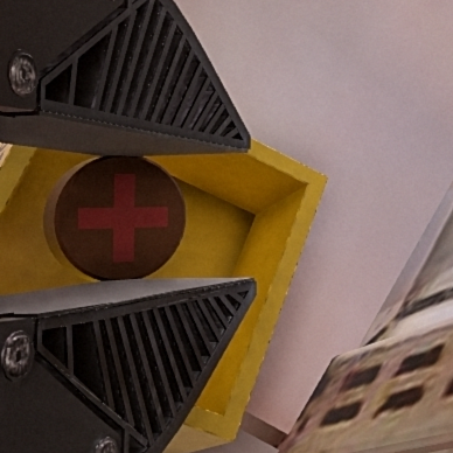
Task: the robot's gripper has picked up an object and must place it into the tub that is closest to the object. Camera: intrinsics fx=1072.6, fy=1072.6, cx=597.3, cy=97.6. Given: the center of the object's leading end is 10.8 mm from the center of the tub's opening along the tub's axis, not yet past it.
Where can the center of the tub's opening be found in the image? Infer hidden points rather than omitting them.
[150, 241]
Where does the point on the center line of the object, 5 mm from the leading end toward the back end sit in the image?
[119, 218]
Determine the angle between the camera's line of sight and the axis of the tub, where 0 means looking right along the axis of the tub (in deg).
23 degrees
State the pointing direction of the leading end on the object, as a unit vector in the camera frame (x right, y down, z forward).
[-0.69, 0.11, 0.71]
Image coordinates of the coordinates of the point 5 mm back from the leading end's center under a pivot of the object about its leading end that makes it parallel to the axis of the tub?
[118, 211]
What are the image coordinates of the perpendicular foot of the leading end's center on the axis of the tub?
[170, 228]
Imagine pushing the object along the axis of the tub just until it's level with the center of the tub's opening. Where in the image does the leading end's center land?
[90, 232]
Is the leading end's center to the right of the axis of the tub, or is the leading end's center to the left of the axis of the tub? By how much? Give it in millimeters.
Left, 11 mm
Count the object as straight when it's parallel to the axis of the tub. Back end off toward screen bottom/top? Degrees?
Toward screen bottom, 12°
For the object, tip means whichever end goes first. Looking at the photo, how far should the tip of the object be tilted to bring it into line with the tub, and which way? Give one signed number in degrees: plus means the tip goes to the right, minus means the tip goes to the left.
5°
